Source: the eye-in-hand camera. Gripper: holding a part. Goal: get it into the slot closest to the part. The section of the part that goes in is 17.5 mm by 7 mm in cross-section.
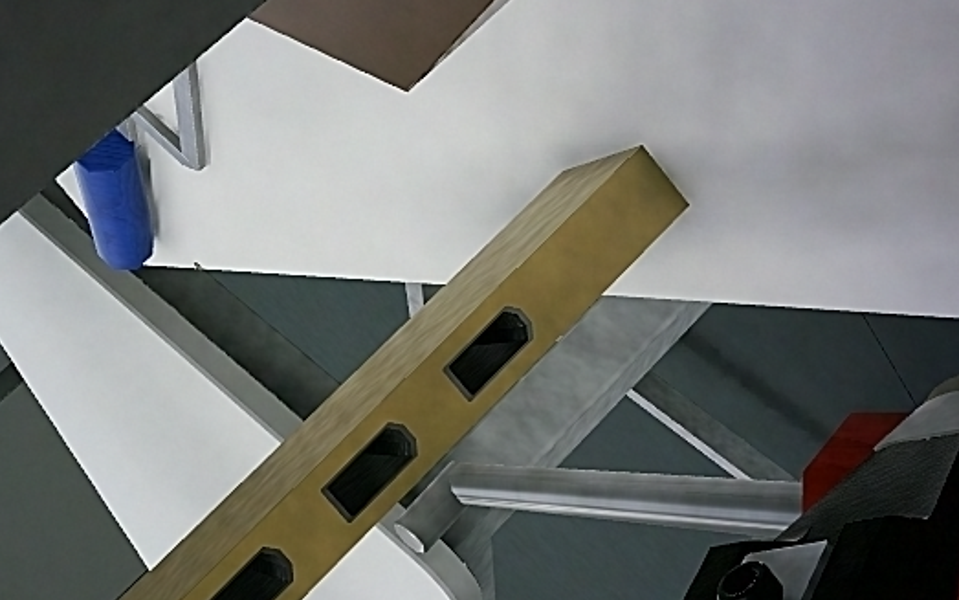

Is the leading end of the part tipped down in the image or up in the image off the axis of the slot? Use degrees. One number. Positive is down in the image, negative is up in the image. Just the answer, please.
0.9
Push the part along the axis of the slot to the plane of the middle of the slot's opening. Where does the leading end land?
x=391, y=496
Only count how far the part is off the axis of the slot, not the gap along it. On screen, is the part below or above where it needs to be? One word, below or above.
below
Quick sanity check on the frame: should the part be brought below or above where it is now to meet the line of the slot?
Above
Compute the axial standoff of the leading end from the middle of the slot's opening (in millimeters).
20.4 mm
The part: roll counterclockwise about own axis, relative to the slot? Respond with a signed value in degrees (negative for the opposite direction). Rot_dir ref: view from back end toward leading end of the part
-0.1
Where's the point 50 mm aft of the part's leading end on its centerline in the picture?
x=589, y=520
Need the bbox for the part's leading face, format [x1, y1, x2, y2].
[391, 463, 467, 547]
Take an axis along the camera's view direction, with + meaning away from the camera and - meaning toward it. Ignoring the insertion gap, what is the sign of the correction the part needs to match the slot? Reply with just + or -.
-
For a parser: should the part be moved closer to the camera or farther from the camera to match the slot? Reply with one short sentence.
It should be moved closer to the camera.
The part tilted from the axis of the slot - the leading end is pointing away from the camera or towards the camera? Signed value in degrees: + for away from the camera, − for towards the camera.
-5.2
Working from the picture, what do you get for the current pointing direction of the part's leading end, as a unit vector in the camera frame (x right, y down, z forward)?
[-0.42, 0.06, 0.91]
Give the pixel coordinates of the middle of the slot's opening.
x=372, y=469
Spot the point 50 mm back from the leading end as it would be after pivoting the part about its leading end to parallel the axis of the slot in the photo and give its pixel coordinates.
x=562, y=522
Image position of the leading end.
x=431, y=503
